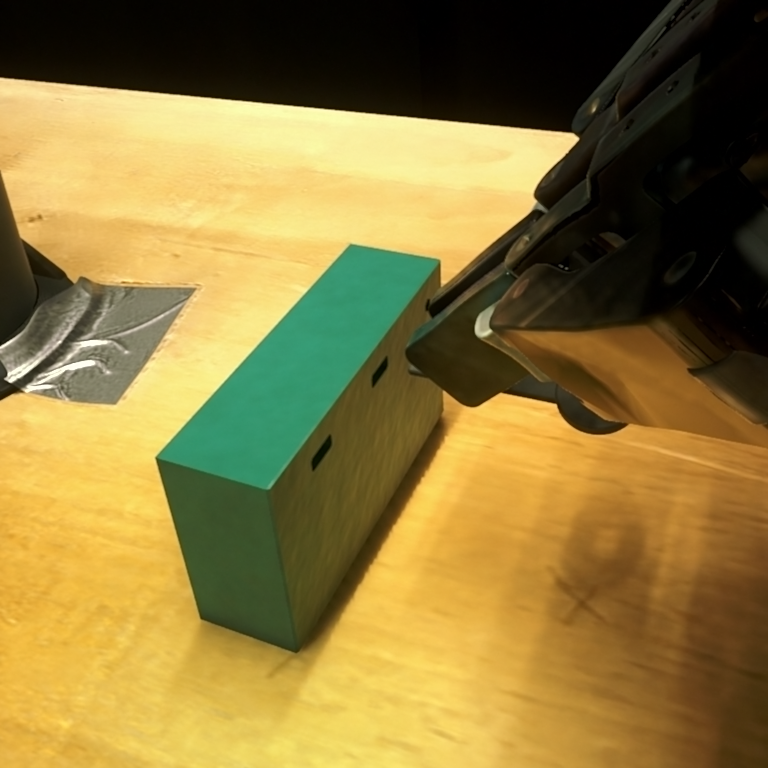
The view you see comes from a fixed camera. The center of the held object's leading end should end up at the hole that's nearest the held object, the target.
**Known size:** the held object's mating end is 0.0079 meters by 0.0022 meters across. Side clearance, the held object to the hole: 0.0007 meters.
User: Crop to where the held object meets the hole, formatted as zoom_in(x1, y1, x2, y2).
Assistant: zoom_in(320, 280, 460, 420)
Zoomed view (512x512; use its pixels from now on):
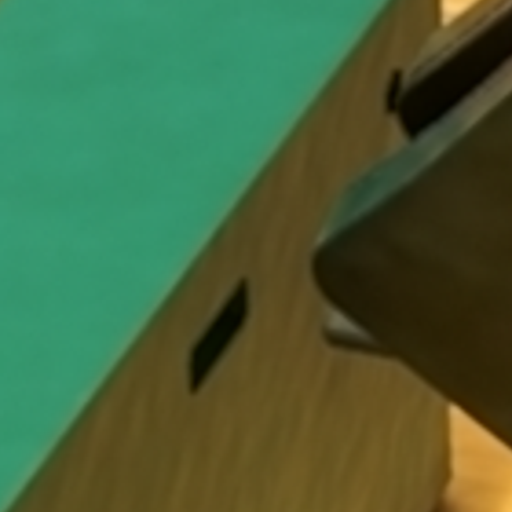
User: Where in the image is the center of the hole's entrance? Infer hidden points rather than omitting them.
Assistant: [219, 335]
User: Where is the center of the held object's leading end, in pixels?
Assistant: [340, 288]
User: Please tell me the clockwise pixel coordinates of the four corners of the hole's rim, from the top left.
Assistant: [247, 271], [249, 317], [190, 400], [187, 354]
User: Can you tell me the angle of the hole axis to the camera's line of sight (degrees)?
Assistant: 69
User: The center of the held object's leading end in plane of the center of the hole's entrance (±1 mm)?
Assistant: no
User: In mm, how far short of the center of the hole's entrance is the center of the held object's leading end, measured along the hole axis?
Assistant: 7 mm
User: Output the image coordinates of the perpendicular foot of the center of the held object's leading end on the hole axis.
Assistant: [319, 358]
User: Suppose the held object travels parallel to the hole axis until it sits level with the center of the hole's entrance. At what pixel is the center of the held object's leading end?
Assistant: [239, 266]
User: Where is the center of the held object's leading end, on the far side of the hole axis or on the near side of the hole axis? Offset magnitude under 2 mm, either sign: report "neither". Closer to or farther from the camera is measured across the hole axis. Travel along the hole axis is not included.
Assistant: neither
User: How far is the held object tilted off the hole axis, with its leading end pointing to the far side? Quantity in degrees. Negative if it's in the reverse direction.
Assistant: 1
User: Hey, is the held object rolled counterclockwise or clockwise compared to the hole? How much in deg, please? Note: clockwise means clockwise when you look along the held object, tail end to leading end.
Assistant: 22° counterclockwise
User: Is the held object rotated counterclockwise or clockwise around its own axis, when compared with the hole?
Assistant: counterclockwise
